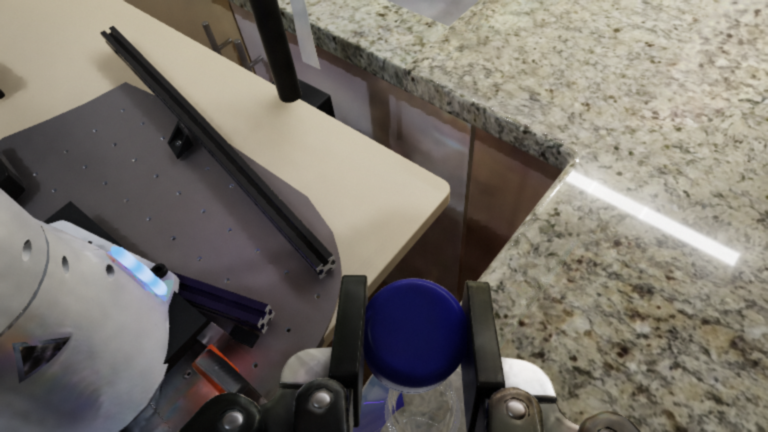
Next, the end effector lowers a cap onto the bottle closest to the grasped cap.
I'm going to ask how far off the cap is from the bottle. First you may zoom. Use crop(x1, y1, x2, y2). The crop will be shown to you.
crop(330, 230, 530, 430)
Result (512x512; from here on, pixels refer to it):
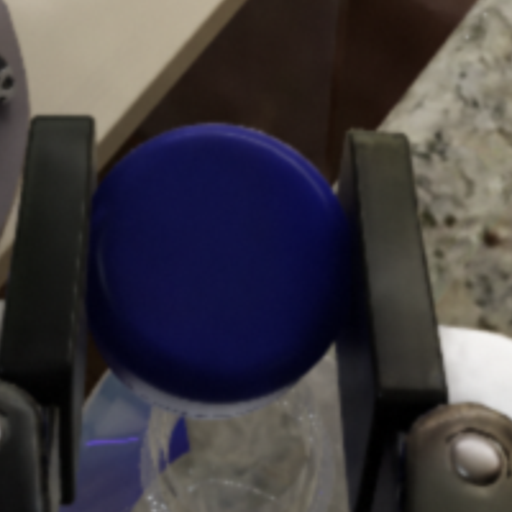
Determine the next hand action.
Tilt the cap's tail end 5° left and 9° up in the image, pivoting on its bottom. Shift the cap 2 mm right and 6 mm down in the image. Then slide it straight on.
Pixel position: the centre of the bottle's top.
(235, 430)
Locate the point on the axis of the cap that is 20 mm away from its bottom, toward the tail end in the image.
(216, 255)
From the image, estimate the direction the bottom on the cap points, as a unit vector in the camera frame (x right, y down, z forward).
[0.00, 0.42, 0.91]
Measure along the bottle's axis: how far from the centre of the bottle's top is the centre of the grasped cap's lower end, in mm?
Hard to tell from nearly end-on: roughly 34 to 55 mm. A look from the side would help.
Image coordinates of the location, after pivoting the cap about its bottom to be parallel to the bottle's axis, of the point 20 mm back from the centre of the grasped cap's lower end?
(200, 226)
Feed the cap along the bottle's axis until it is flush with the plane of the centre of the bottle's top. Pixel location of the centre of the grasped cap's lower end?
(217, 385)
